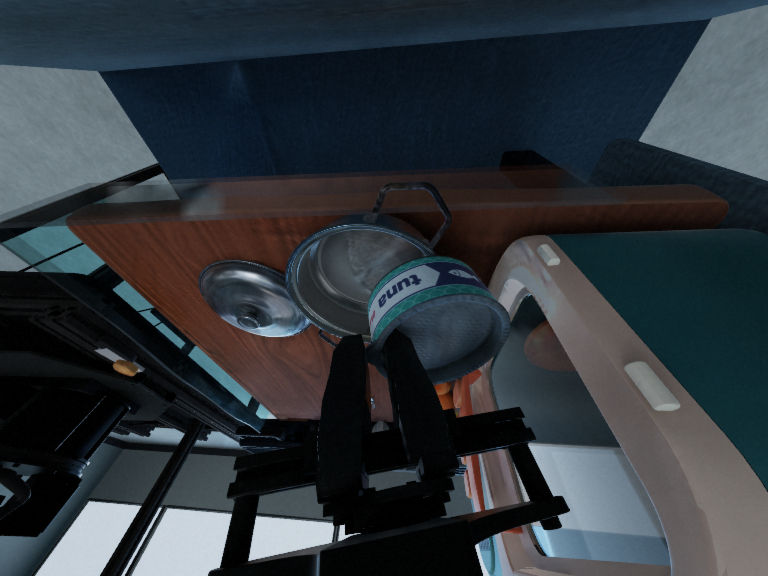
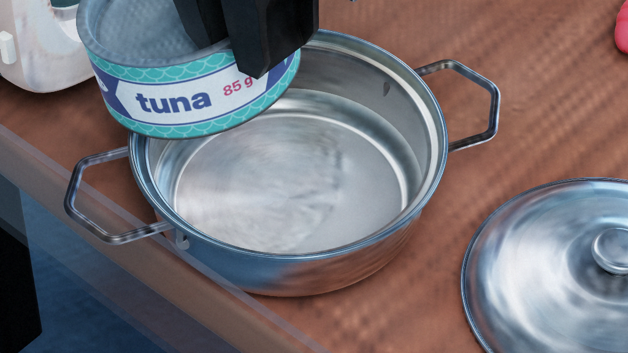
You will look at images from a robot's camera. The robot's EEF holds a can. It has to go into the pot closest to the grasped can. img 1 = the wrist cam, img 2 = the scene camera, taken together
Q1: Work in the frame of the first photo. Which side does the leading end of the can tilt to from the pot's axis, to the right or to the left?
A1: Left
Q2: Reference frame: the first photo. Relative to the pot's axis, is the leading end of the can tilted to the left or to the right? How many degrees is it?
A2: Left, 13 deg
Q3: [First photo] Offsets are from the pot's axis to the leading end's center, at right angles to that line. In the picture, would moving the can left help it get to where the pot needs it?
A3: Yes
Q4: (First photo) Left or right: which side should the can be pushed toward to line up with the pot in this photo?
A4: left
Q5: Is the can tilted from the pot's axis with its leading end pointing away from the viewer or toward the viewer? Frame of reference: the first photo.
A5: Away
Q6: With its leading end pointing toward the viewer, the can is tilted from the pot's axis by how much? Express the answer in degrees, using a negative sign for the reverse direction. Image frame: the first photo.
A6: -5
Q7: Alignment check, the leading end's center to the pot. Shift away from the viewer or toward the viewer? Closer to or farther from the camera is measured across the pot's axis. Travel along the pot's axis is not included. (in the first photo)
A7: Away
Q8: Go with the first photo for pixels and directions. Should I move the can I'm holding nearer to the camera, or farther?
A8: I should move it farther.
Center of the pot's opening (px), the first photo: (367, 298)
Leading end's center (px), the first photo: (423, 303)
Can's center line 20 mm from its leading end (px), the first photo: (434, 329)
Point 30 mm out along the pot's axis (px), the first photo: (361, 338)
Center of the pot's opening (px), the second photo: (288, 135)
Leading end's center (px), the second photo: (202, 73)
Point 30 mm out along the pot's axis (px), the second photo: (288, 67)
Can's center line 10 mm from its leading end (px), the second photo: (195, 49)
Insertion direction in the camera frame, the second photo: [-0.01, 0.67, 0.75]
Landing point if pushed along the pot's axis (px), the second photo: (203, 90)
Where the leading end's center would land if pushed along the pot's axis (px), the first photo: (422, 294)
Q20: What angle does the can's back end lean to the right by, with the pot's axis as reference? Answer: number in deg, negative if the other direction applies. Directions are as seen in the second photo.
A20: -13
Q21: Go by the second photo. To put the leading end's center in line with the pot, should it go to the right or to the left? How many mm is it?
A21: Right, 26.8 mm
